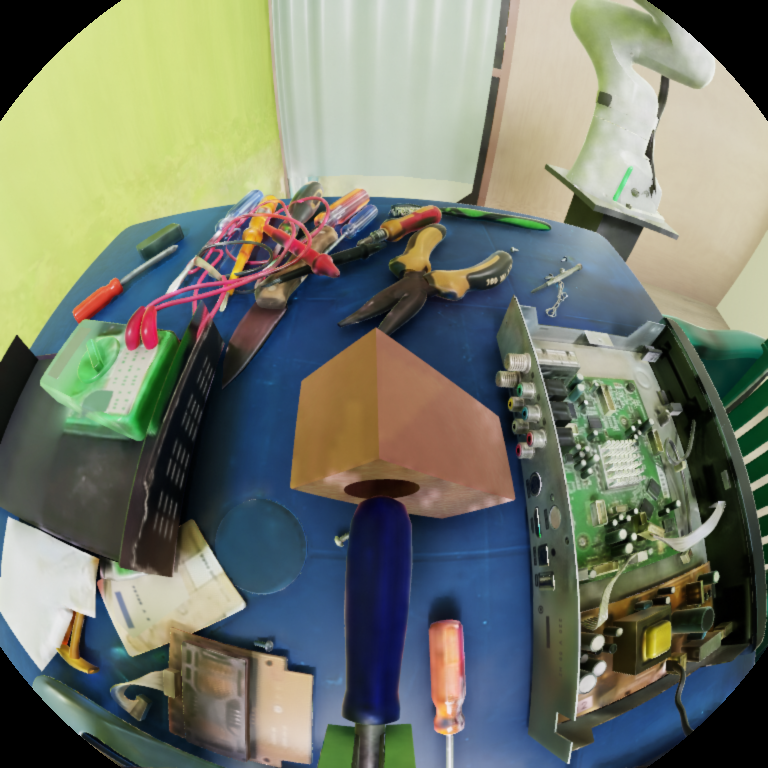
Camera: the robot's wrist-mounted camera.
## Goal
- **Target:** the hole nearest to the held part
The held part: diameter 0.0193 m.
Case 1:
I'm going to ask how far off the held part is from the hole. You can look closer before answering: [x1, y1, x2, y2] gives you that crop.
[260, 420, 530, 690]
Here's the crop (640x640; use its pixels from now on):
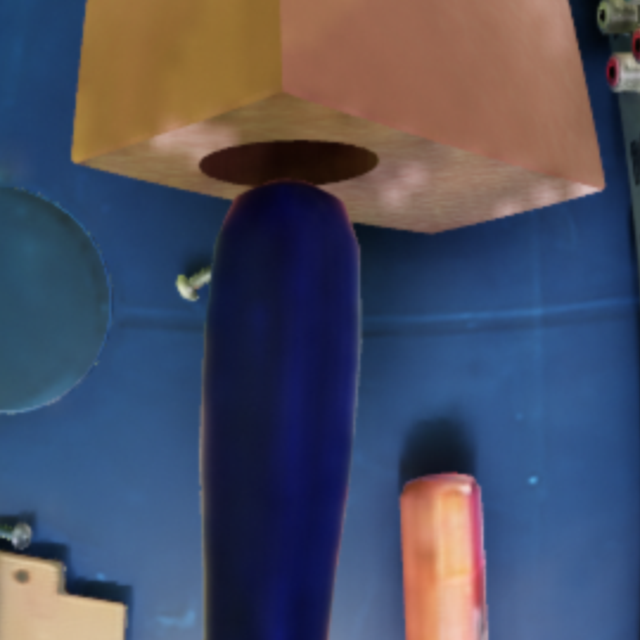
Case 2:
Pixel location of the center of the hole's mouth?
(288, 166)
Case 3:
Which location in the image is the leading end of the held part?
(290, 189)
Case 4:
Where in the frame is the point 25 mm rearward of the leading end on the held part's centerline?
(280, 369)
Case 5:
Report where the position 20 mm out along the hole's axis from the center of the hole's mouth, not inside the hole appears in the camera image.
(293, 314)
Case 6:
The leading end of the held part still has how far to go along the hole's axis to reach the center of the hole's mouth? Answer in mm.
2.4 mm
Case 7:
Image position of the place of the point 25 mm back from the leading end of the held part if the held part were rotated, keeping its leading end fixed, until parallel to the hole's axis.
(296, 371)
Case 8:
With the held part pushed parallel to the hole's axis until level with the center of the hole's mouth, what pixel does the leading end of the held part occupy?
(289, 172)
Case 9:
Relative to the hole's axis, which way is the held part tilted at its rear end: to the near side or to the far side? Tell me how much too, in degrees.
Near side, 8 degrees
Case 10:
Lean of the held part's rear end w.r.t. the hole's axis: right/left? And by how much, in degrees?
Left, 4 degrees
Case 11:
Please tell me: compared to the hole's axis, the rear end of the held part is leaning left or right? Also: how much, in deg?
Left, 4 degrees
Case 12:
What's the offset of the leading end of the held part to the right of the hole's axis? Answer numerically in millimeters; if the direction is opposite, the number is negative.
0.1
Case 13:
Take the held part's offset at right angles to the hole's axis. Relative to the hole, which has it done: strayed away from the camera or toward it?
away
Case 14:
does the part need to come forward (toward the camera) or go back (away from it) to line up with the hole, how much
forward, 2.8 mm
